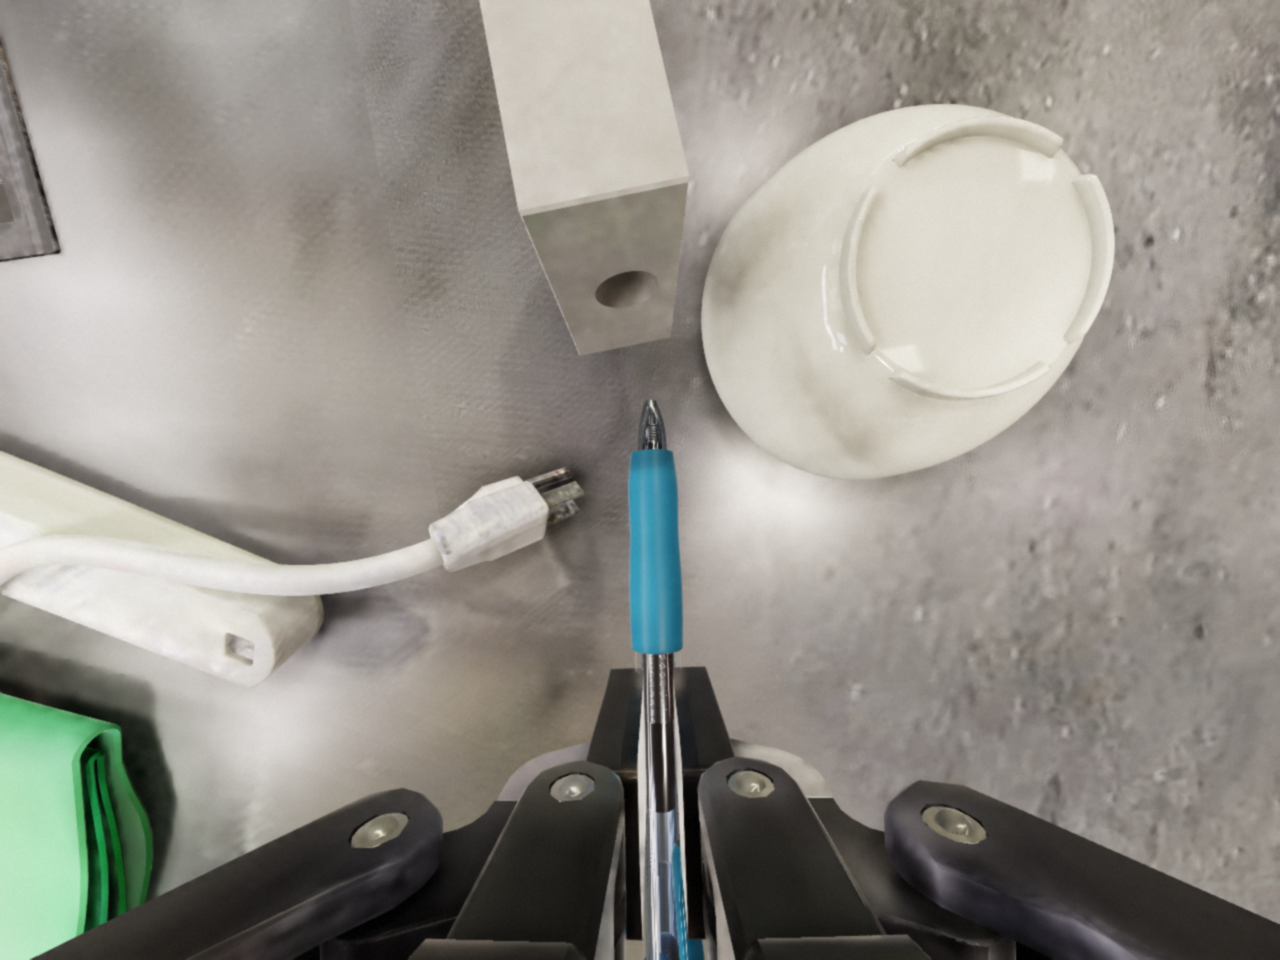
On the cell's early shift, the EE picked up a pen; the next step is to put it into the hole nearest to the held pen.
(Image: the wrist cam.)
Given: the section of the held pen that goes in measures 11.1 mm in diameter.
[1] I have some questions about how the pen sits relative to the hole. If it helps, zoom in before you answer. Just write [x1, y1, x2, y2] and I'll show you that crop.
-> [510, 220, 880, 590]
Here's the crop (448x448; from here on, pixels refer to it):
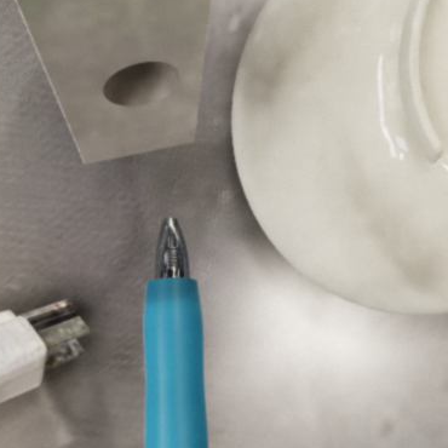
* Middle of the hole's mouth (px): (142, 85)
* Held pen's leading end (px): (170, 219)
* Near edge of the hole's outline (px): (137, 63)
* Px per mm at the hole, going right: 5.3
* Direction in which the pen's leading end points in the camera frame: [-0.03, -0.99, 0.16]
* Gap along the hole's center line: 26 mm
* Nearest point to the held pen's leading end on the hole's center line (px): (169, 215)
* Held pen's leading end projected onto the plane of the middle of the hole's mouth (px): (143, 93)
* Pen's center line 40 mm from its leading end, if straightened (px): (213, 429)
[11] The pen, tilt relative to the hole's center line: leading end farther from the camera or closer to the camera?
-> Farther
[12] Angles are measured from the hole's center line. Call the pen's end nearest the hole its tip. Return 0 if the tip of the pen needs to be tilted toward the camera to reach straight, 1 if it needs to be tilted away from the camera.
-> 0
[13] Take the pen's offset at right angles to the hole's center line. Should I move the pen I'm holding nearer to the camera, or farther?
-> I should move it nearer.
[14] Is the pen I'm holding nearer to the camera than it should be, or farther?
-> It's farther than it should be.
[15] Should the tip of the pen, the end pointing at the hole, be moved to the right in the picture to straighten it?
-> No
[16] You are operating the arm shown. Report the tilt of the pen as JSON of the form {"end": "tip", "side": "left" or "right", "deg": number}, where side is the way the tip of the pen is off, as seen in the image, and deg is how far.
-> {"end": "tip", "side": "right", "deg": 10}
